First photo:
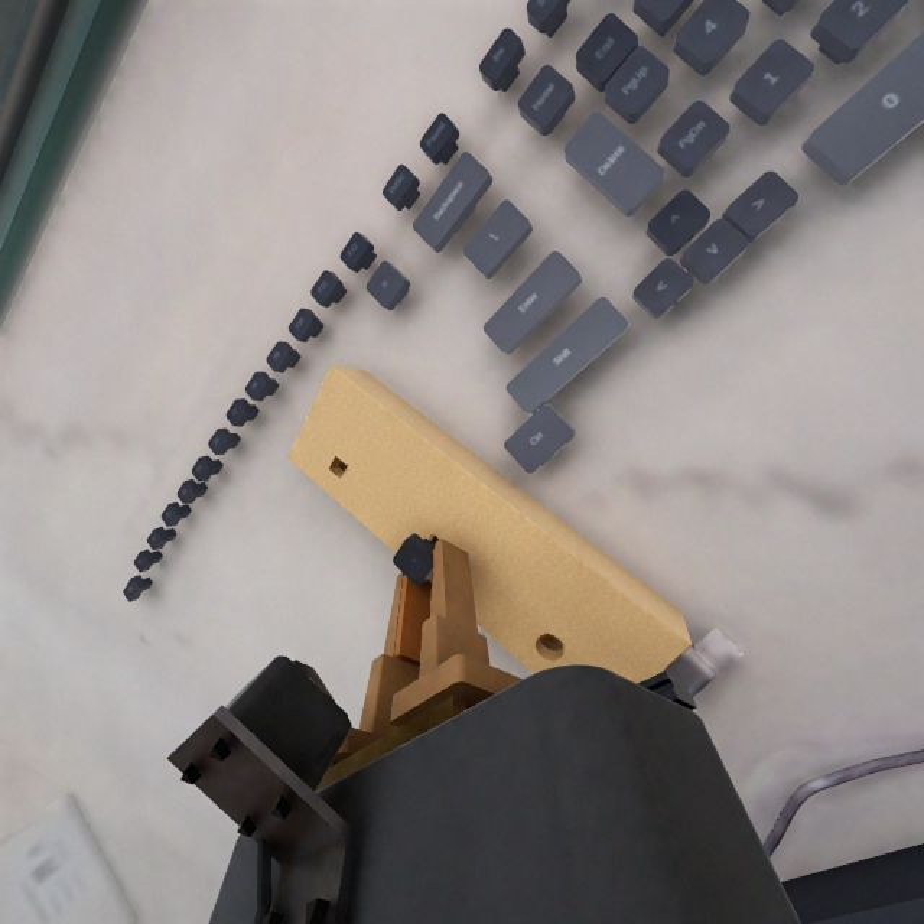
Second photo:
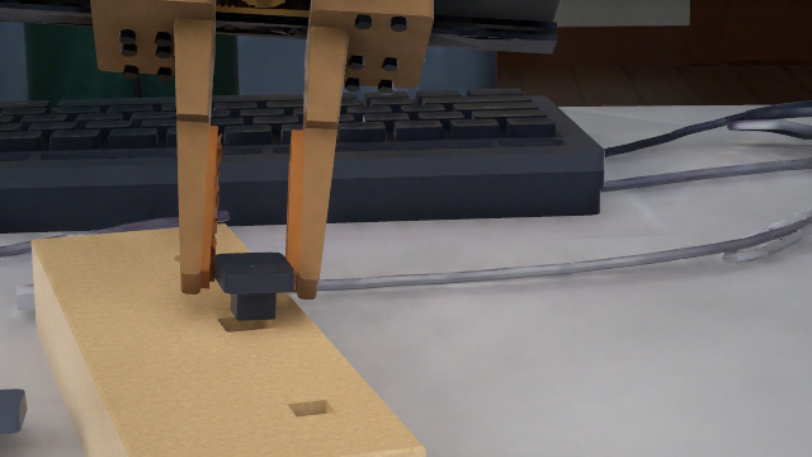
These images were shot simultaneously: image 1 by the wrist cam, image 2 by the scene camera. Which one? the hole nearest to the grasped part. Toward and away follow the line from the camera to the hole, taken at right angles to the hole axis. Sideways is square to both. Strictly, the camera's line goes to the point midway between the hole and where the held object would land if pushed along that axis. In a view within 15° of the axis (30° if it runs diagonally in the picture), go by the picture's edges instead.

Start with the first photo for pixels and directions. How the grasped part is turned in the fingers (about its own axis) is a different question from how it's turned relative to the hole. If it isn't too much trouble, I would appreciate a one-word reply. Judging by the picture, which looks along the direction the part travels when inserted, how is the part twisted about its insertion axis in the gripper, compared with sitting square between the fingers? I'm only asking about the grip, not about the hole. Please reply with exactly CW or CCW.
CCW

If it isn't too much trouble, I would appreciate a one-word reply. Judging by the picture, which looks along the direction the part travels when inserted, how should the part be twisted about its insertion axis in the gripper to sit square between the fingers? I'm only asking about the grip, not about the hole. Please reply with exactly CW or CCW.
CW

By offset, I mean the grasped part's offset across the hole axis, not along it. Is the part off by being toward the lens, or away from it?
Away from the lens, 2 mm.

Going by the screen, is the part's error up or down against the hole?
The error is up on the screen.

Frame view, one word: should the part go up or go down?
down

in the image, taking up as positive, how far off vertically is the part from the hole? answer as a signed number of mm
+2 mm

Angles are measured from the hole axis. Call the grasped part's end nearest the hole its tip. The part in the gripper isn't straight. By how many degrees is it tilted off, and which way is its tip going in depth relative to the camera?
4°, tip toward the camera

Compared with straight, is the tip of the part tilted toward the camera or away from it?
The tip is tilted 4° toward the camera.
